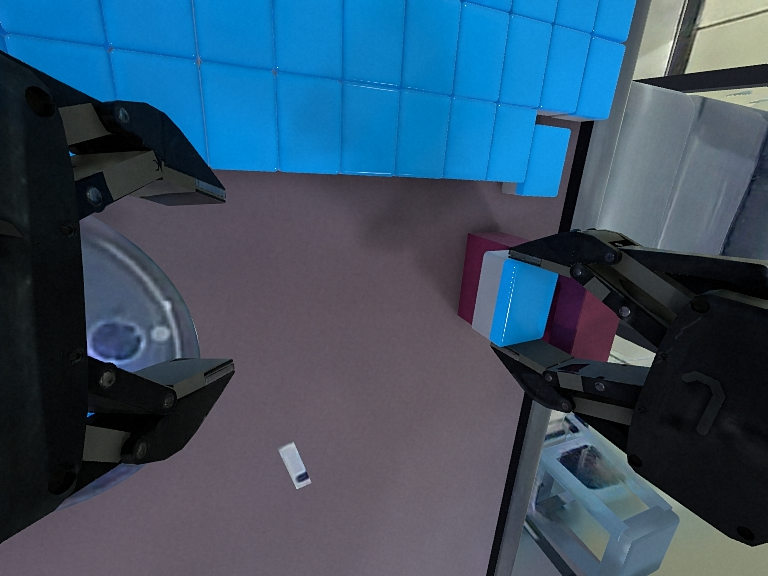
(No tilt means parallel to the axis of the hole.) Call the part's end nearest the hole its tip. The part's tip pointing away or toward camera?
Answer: away

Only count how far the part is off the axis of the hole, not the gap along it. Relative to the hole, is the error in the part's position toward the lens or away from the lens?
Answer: Toward the lens

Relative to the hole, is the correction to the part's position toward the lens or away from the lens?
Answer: Away from the lens

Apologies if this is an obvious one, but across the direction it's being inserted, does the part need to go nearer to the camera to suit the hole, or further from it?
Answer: further

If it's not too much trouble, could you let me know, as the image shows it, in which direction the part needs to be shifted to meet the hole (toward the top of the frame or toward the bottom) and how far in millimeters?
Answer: Toward the bottom of the frame, 13.7 mm

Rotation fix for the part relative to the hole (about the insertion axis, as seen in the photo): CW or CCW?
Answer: CCW

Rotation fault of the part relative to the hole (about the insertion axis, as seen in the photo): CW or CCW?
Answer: CW

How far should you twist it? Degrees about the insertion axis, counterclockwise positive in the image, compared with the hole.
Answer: +2
